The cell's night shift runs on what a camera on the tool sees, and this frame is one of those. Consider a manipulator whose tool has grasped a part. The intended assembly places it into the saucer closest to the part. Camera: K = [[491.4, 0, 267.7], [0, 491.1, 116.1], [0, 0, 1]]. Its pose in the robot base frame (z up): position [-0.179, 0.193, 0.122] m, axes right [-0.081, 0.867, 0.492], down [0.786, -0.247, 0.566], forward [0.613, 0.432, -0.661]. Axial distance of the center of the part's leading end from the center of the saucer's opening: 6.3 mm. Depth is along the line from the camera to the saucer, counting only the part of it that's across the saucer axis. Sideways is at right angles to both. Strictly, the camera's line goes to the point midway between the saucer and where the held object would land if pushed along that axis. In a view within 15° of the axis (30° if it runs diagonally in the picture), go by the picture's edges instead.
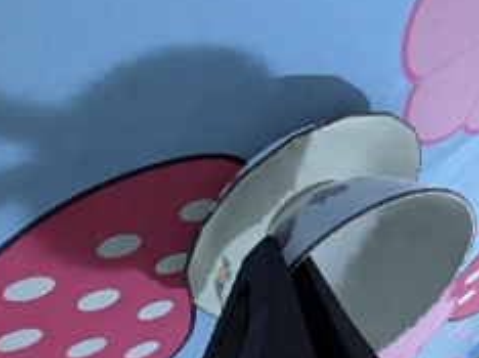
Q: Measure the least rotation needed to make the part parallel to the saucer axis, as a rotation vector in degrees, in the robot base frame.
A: [-4, 4, 0]
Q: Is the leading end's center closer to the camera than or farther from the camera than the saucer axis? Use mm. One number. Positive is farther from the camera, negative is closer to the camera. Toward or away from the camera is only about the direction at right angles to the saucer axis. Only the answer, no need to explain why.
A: -16.4
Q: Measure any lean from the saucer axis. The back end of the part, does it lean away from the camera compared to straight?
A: No
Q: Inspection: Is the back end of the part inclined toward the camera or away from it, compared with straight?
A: The back end is inclined 5° toward the camera.
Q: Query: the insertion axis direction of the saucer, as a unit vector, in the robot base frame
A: [0.00, 0.00, -1.00]
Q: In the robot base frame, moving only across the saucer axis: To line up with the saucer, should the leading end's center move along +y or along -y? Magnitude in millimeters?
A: +y, 7.9 mm
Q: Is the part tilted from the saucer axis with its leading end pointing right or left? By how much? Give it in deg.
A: right, 1°
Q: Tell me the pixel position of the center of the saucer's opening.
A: [314, 226]
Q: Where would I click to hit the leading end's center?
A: [312, 221]
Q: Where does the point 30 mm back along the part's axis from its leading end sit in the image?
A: [356, 281]
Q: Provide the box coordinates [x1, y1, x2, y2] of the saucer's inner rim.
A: [189, 118, 417, 316]
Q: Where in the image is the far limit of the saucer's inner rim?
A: [348, 269]
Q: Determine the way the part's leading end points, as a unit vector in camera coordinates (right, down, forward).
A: [-0.44, -0.53, 0.73]
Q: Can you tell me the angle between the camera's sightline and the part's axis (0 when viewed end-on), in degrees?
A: 56°
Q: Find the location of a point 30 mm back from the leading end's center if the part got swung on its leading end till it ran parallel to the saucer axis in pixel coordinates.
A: [360, 282]
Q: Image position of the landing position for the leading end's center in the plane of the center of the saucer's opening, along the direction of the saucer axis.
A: [303, 209]
